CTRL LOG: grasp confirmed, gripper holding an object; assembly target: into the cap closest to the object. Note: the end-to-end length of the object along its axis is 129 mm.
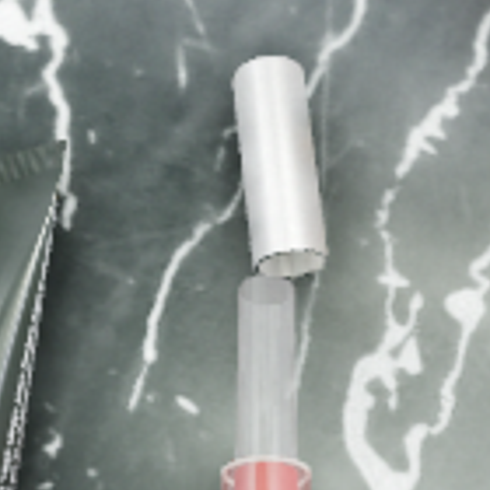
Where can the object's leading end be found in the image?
[266, 290]
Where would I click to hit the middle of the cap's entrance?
[290, 264]
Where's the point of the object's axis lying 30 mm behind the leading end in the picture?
[266, 436]
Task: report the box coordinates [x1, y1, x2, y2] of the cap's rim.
[259, 251, 322, 276]
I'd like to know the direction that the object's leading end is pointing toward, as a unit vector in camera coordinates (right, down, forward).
[0.00, -0.90, 0.43]
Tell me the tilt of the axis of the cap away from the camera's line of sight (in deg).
68°
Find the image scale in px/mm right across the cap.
5.3
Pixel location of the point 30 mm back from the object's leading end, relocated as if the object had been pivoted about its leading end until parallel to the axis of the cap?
[284, 446]
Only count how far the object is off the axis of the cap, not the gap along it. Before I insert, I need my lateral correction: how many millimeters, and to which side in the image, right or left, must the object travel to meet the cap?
5.0 mm, right
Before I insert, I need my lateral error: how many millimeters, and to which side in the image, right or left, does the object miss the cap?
5.0 mm, left
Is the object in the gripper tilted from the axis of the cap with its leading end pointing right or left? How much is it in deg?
Right, 5°
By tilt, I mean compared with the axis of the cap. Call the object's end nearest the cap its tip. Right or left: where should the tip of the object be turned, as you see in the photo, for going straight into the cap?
left
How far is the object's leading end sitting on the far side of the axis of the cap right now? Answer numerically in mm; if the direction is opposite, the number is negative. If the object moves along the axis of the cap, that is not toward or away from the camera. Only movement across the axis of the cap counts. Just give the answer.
1.4
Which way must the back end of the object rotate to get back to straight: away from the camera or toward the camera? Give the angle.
Away from the camera, 14°
